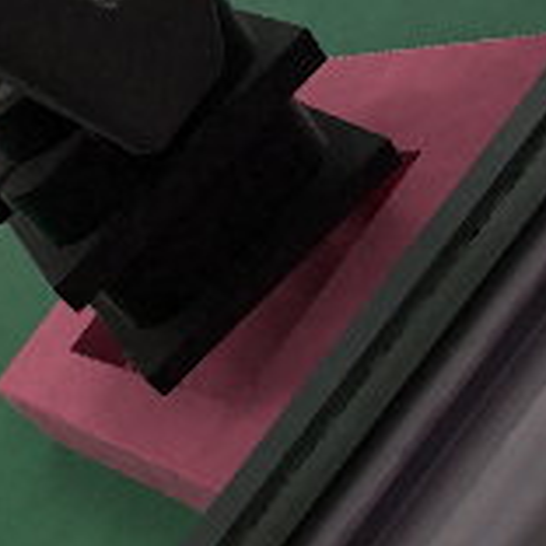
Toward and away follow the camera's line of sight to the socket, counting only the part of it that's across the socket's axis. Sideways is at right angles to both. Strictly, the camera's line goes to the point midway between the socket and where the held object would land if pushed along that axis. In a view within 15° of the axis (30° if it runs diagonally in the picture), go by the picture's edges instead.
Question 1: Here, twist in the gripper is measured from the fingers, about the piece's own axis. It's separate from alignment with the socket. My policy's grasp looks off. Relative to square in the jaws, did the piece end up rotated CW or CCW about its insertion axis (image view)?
CW
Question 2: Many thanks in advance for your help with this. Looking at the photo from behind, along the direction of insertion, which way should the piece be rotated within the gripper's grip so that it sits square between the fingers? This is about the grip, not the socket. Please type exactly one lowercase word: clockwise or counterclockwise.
counterclockwise
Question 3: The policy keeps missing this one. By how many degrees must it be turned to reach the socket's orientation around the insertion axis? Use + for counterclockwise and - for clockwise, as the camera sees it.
19°
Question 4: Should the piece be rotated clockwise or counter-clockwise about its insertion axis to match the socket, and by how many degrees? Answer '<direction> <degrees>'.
counter-clockwise 19
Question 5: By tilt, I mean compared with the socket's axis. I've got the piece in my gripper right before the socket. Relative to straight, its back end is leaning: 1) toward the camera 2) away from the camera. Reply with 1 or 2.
2
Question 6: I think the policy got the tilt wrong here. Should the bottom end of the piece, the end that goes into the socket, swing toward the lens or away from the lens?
away
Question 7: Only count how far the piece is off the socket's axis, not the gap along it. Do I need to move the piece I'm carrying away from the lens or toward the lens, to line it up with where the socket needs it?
I need to move it away from the lens.
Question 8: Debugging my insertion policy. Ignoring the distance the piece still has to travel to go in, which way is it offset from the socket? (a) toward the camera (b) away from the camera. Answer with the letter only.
a
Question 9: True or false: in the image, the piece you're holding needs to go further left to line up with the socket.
True
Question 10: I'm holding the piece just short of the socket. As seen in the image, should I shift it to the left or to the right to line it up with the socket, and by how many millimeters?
To the left, 1.7 mm
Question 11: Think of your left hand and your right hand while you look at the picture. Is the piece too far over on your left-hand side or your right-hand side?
It's too far over on the right-hand side.
